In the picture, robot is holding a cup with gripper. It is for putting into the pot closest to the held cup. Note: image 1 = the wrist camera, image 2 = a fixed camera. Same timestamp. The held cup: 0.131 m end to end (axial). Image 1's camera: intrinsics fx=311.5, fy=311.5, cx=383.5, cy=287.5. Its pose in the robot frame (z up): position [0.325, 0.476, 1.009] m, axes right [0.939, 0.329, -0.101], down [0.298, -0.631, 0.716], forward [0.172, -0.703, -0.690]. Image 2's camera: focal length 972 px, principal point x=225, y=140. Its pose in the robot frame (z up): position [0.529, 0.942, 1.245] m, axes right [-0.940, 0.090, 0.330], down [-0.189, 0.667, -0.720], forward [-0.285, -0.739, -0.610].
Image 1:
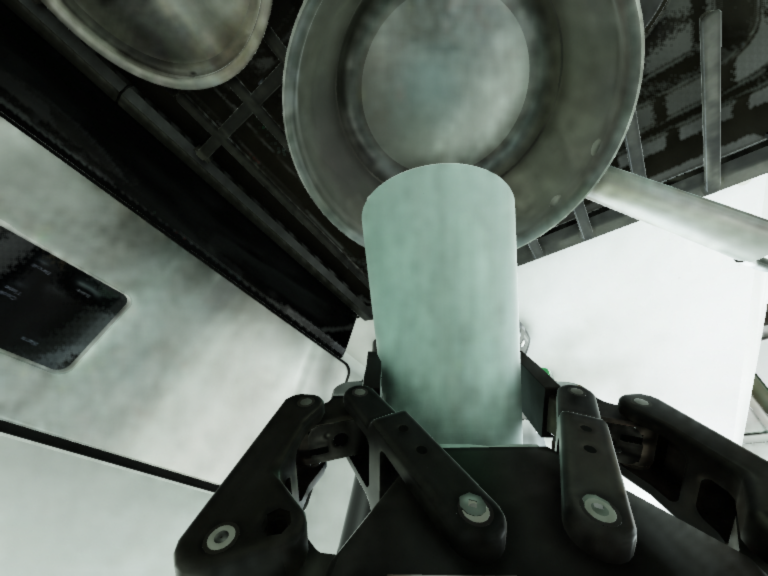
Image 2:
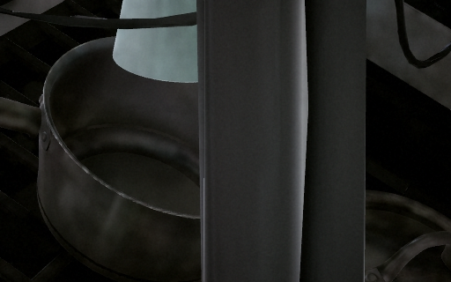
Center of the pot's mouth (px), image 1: x=444, y=146
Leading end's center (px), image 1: x=435, y=219
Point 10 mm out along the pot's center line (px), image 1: x=445, y=153
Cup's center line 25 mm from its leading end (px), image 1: x=438, y=255
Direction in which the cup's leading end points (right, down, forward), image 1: [0.00, -0.91, 0.41]
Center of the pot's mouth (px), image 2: x=176, y=119
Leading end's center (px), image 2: x=174, y=60
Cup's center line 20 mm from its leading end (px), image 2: x=176, y=33
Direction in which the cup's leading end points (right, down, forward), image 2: [-0.10, 0.90, 0.42]
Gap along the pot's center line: 28.7 mm
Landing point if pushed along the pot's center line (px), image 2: x=163, y=89
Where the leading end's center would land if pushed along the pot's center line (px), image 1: x=434, y=195
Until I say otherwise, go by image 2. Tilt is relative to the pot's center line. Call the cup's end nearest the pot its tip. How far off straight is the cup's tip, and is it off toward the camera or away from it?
13°, toward the camera
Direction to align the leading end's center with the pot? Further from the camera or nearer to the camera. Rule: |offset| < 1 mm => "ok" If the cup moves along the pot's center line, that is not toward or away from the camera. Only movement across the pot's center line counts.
Nearer
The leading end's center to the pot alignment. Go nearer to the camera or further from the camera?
Nearer
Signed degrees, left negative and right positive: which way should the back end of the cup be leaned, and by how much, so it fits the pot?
+16°
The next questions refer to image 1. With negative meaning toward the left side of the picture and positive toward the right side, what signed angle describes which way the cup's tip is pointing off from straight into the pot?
-2°
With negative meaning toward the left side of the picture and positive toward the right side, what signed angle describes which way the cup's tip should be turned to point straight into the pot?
+2°
